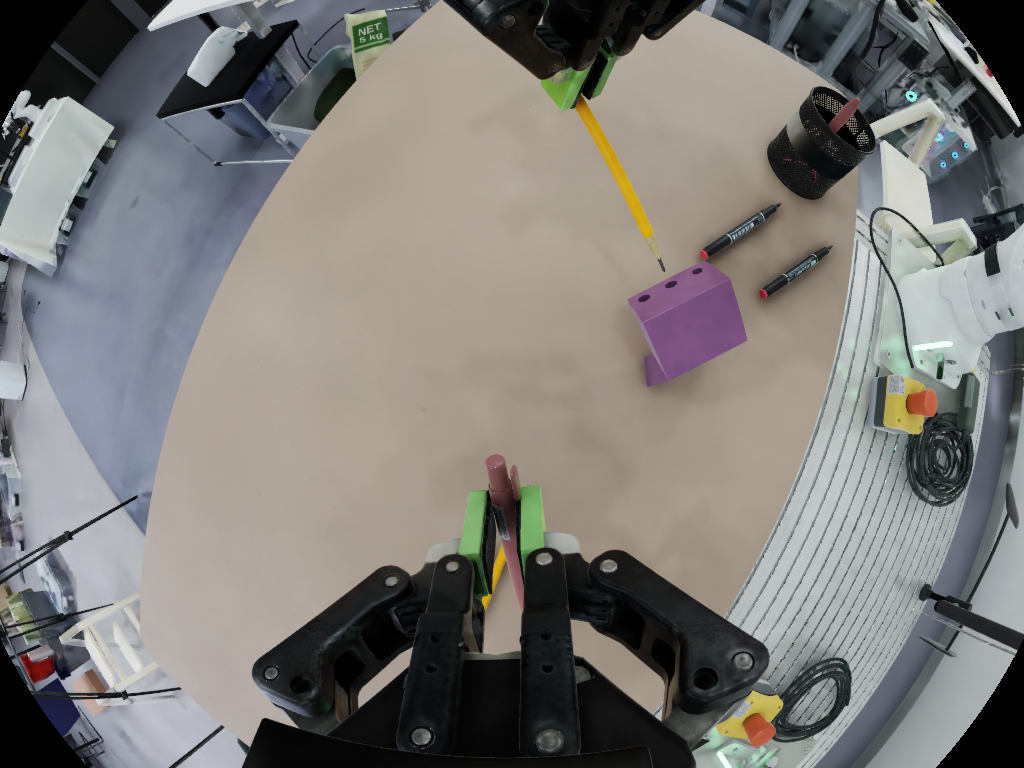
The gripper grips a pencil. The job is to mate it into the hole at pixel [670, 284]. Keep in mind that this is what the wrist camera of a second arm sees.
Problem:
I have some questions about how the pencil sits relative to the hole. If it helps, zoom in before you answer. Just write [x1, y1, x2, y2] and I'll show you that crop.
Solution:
[600, 220, 710, 330]
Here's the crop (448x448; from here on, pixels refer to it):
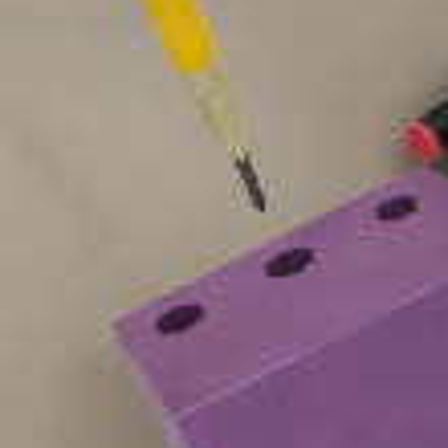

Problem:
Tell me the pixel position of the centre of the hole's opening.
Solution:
(288, 263)

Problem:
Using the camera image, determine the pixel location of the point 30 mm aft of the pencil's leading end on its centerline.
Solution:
(187, 37)

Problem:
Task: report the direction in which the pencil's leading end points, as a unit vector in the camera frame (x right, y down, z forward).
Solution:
[0.51, 0.73, 0.46]

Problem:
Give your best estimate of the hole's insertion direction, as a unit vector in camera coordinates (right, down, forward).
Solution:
[0.53, 0.71, 0.47]

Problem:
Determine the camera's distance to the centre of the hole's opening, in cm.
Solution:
26.8 cm

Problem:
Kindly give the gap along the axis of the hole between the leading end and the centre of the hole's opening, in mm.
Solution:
14.4 mm

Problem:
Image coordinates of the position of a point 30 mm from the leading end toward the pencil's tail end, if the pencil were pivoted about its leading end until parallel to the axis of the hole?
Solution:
(185, 39)

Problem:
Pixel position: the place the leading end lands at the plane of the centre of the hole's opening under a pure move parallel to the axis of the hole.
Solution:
(295, 288)

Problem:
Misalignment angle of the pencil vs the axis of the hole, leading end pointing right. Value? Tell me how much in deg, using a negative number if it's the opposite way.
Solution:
-1

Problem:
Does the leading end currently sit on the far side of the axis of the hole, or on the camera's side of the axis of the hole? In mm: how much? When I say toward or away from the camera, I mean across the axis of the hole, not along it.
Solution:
Camera's side, 9.1 mm

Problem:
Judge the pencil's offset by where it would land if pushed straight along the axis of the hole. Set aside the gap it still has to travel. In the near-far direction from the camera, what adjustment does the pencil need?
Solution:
Move it farther from the camera.
